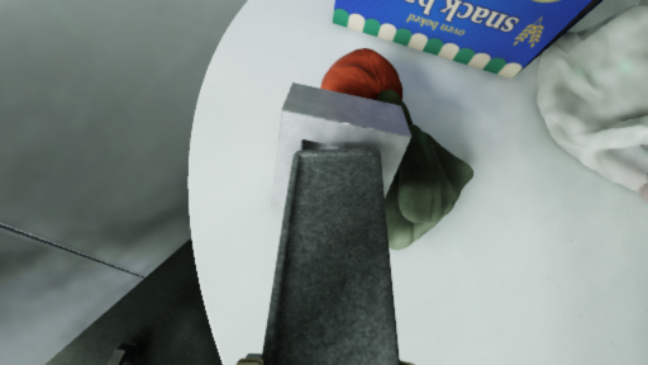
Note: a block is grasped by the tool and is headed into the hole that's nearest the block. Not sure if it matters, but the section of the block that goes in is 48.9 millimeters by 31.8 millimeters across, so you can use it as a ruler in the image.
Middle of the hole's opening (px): x=336, y=169
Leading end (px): x=338, y=166
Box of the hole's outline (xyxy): [294, 138, 383, 196]
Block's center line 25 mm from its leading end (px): x=337, y=201
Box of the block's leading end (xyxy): [296, 146, 378, 183]
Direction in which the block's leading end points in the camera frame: [0.05, -0.79, 0.62]
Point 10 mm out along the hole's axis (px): x=336, y=179
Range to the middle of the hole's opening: 19.2 cm
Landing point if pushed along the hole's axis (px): x=338, y=157
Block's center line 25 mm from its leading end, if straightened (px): x=337, y=193
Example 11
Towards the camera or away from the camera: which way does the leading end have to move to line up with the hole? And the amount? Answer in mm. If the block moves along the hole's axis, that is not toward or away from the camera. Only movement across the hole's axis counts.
10 mm away
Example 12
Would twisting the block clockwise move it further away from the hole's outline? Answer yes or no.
No
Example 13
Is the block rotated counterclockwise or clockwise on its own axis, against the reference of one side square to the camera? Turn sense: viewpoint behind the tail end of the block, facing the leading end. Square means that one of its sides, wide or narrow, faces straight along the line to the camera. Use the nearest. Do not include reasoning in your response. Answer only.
Counterclockwise
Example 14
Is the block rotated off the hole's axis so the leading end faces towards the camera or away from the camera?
Towards
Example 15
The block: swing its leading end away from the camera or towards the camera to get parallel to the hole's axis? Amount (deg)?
13.7 deg away
